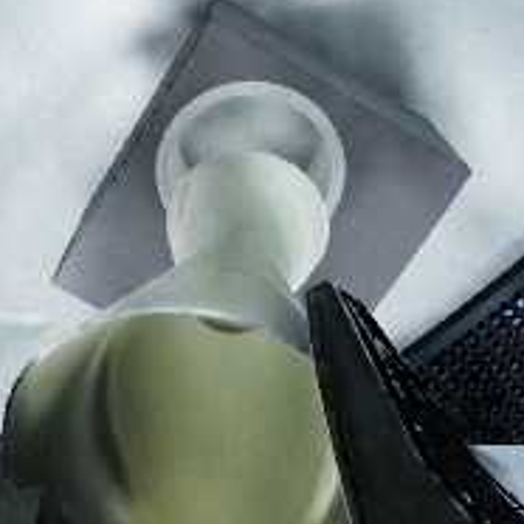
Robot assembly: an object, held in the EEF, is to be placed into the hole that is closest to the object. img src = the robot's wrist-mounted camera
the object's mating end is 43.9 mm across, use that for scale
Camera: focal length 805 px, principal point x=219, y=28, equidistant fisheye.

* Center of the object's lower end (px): x=247, y=227
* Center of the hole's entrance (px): x=250, y=173
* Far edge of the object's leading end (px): x=250, y=298
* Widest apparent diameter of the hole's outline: 162 px
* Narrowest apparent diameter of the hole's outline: 151 px
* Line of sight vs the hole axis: 20°
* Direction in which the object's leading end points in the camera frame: [0.13, -0.17, 0.98]
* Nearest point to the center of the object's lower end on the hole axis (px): x=252, y=202
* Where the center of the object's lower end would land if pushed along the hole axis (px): x=245, y=196

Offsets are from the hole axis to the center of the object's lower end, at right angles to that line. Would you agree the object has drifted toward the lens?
No

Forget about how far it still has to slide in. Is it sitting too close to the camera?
No

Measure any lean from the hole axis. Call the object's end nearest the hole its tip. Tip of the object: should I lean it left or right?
Left.

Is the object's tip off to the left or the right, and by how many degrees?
The right, 6°

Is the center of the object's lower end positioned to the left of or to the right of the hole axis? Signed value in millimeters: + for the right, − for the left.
-1.8

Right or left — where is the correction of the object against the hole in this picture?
Right

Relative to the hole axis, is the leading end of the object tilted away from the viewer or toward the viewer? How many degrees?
0°
